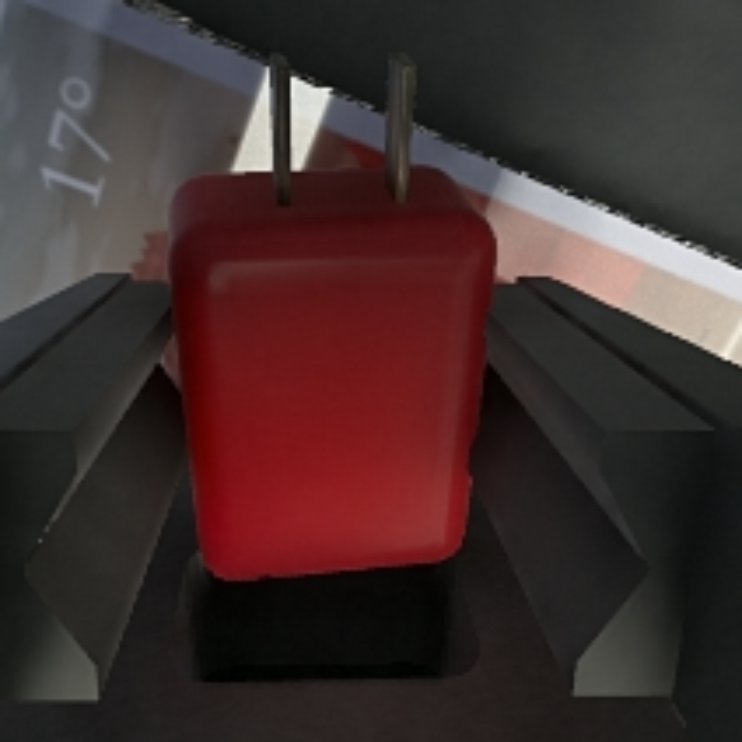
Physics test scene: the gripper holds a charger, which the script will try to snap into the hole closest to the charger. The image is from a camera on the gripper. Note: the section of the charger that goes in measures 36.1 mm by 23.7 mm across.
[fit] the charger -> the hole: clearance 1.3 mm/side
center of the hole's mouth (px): [322, 604]
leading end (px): [326, 526]
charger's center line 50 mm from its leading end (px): [324, 187]
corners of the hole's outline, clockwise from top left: [188, 546], [452, 541], [487, 676], [160, 683]
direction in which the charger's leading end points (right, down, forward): [0.00, 0.83, 0.56]
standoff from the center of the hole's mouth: 3.8 mm
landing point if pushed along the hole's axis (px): [326, 547]

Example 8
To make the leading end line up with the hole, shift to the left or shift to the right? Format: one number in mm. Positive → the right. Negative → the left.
-0.5

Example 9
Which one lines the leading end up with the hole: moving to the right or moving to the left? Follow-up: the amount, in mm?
left, 0.5 mm

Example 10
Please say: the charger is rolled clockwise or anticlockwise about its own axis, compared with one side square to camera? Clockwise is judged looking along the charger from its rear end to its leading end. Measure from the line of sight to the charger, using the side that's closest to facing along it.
anticlockwise

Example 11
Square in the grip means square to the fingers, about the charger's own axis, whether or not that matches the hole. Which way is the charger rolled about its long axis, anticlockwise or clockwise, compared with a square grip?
anticlockwise

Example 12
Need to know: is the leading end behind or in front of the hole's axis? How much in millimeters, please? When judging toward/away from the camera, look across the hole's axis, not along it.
behind, 12.3 mm

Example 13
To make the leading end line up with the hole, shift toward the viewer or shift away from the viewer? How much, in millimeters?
toward, 12.3 mm

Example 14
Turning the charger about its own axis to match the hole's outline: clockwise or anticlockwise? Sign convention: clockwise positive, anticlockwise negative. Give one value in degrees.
6

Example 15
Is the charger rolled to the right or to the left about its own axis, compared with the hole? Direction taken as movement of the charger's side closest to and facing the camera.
right

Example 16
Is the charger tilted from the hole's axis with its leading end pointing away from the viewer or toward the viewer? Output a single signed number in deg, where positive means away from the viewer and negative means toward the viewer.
7

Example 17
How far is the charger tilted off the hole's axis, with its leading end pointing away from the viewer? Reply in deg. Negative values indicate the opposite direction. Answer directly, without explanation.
7
